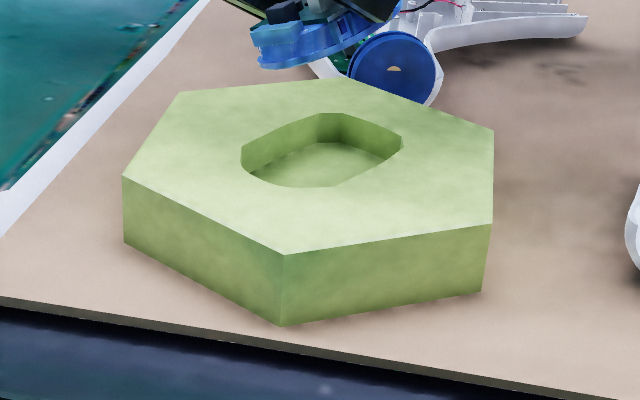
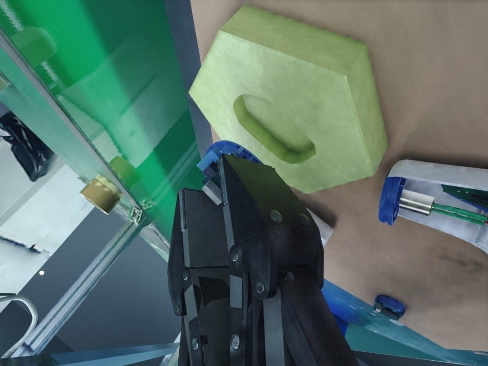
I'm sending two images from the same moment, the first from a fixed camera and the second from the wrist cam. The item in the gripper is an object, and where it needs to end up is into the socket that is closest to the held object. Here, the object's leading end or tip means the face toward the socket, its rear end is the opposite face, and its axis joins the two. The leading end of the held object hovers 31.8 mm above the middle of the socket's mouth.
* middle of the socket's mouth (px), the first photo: (320, 149)
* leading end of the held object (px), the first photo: (332, 41)
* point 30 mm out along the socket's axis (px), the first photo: (327, 50)
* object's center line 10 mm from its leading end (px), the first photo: (321, 6)
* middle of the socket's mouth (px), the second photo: (271, 130)
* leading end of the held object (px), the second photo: (246, 177)
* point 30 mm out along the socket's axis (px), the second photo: (243, 171)
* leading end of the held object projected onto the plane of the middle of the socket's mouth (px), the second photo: (276, 134)
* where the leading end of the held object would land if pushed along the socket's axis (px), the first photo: (325, 145)
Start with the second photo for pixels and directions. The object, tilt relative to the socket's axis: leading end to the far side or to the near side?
far side
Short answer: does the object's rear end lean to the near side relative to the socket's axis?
yes
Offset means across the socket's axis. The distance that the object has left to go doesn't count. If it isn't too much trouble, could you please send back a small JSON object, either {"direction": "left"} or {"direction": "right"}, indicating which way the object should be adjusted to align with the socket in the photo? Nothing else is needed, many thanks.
{"direction": "left"}
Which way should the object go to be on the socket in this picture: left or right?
left
